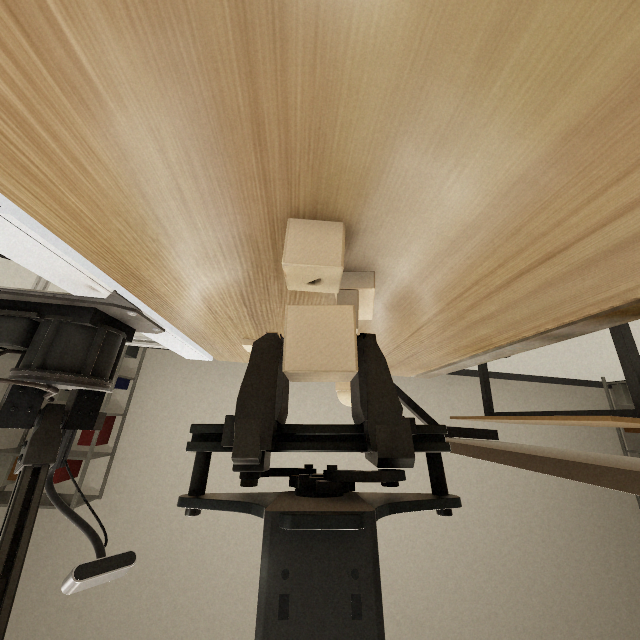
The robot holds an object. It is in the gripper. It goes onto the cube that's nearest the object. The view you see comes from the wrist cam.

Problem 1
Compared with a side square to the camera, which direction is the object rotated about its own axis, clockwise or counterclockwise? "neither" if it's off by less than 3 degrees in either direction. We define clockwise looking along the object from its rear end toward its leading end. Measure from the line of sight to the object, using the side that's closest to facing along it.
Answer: neither
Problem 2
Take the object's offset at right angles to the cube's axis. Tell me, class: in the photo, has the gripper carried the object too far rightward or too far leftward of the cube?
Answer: It has carried it too far rightward.
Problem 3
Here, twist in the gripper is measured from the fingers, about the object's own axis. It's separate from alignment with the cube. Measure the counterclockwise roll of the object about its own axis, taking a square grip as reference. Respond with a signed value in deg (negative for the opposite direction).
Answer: 1
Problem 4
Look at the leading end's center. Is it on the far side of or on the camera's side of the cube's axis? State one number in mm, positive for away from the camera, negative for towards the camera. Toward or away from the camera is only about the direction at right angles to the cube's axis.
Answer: -7.8
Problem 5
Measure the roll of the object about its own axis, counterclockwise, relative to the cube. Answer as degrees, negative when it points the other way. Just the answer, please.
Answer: 1
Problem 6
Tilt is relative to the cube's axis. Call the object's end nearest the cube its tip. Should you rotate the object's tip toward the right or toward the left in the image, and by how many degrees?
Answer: Toward the right, 4°
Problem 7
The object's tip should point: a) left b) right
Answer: b
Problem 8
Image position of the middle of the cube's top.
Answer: [312, 280]
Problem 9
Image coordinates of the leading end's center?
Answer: [320, 316]
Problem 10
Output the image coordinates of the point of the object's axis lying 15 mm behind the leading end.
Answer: [320, 346]
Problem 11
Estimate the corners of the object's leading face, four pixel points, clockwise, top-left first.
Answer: [285, 304], [356, 304], [348, 326], [292, 326]
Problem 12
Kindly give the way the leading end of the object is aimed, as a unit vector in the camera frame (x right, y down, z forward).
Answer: [0.00, -0.94, 0.35]
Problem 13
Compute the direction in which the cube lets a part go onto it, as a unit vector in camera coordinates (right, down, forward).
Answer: [0.07, -0.94, 0.35]
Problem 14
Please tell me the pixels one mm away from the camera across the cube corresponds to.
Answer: 0.9
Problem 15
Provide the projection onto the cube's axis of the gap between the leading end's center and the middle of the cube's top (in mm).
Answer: 23.7
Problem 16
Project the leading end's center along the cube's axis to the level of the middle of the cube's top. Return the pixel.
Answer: [323, 274]
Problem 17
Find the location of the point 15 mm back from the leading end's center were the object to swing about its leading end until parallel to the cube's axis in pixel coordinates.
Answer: [318, 346]
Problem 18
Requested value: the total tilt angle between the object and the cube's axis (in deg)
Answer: 4
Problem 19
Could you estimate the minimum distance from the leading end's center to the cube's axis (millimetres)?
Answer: 9.6
